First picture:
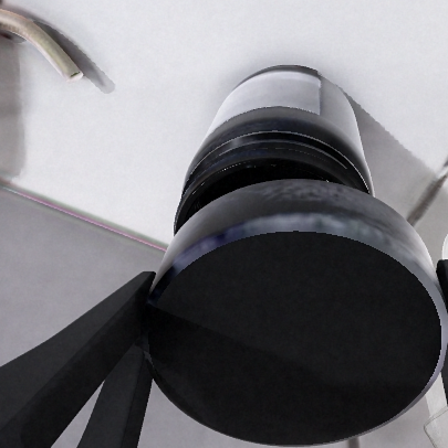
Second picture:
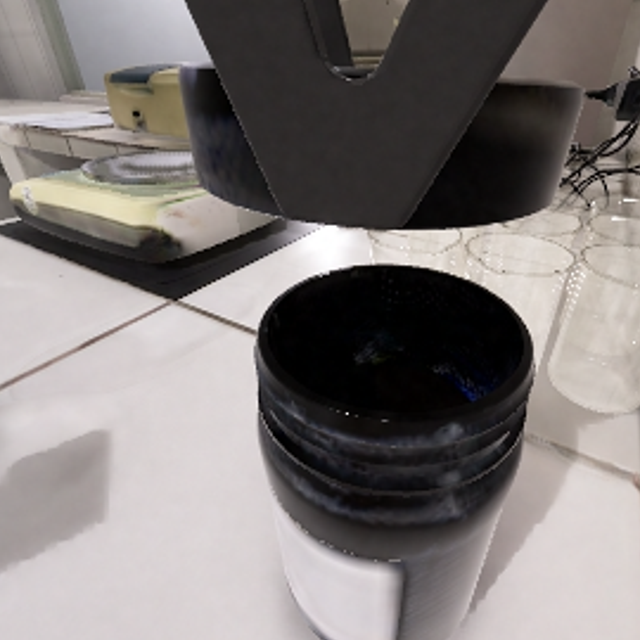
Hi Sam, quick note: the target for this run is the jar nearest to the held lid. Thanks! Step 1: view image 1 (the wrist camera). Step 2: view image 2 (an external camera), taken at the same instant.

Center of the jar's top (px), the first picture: [273, 248]
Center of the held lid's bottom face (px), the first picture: [297, 298]
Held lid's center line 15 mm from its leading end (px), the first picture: [296, 345]
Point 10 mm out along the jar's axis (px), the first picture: [271, 268]
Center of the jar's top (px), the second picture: [393, 318]
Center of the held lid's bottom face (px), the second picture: [376, 173]
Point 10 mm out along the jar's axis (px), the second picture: [395, 277]
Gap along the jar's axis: 0.0284 m
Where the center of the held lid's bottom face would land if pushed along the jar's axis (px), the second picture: [373, 300]
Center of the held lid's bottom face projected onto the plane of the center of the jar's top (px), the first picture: [300, 234]
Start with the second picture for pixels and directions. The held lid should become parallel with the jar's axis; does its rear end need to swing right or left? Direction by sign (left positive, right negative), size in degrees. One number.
2
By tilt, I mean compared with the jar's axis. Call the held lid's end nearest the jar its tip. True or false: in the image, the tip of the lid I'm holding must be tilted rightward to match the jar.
True
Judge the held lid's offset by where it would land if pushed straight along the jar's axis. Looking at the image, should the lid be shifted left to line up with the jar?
No
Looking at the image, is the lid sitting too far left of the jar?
Yes
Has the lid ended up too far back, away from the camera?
Yes
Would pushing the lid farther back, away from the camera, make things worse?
Yes
